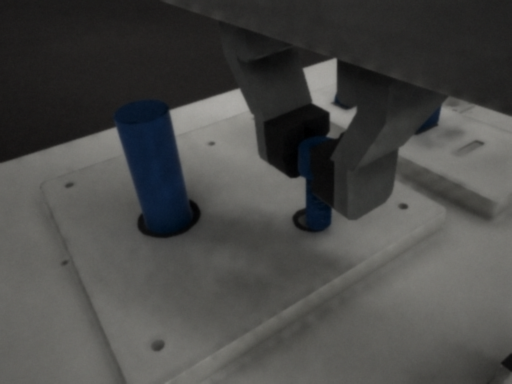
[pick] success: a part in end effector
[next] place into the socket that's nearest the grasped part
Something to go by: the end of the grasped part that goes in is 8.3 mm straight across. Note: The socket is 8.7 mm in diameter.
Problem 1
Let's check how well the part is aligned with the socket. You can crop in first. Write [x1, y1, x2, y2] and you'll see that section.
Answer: [250, 190, 350, 290]
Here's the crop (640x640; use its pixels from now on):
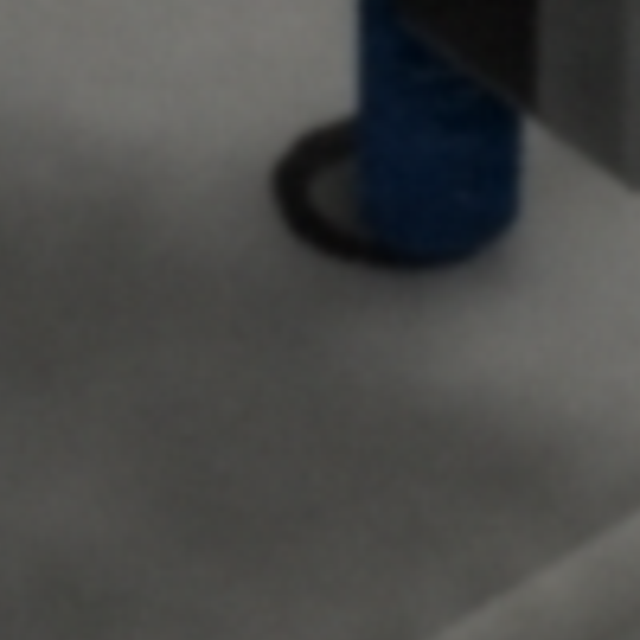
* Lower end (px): (437, 207)
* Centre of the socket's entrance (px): (393, 187)
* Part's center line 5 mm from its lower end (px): (439, 130)
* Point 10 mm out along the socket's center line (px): (395, 33)
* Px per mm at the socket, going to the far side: 12.2
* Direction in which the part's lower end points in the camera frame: [0.07, 0.81, 0.58]
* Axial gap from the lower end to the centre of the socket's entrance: 1.0 mm
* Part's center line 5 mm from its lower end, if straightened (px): (440, 130)
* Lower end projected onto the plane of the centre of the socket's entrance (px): (437, 222)
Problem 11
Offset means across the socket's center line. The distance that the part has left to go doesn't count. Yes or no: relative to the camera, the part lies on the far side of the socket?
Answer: No
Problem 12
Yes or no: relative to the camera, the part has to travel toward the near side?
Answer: No
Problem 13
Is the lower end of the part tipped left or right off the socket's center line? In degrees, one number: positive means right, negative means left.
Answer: 0.1
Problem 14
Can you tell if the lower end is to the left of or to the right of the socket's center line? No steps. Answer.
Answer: Right
